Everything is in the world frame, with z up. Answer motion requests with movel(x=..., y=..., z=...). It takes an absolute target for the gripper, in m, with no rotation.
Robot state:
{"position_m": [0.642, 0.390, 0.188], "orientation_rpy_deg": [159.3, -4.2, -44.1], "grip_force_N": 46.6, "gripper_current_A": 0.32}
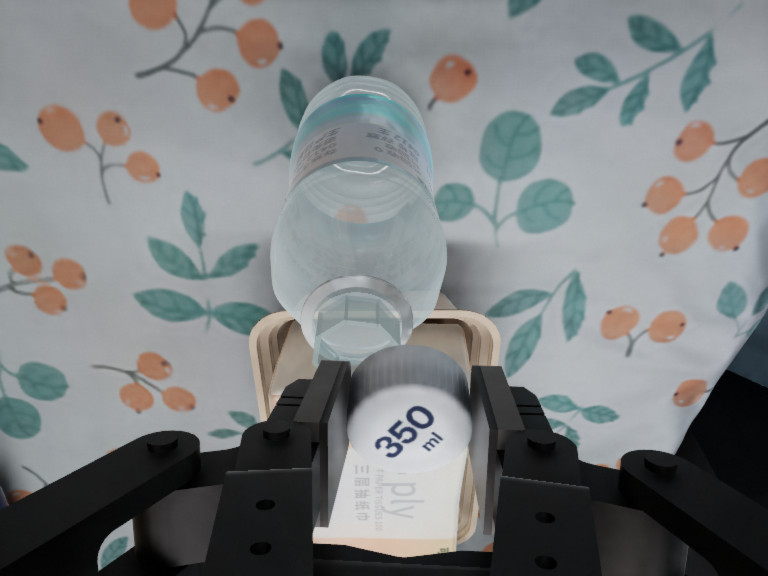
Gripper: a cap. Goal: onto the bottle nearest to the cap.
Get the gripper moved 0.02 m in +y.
movel(x=0.642, y=0.410, z=0.188)
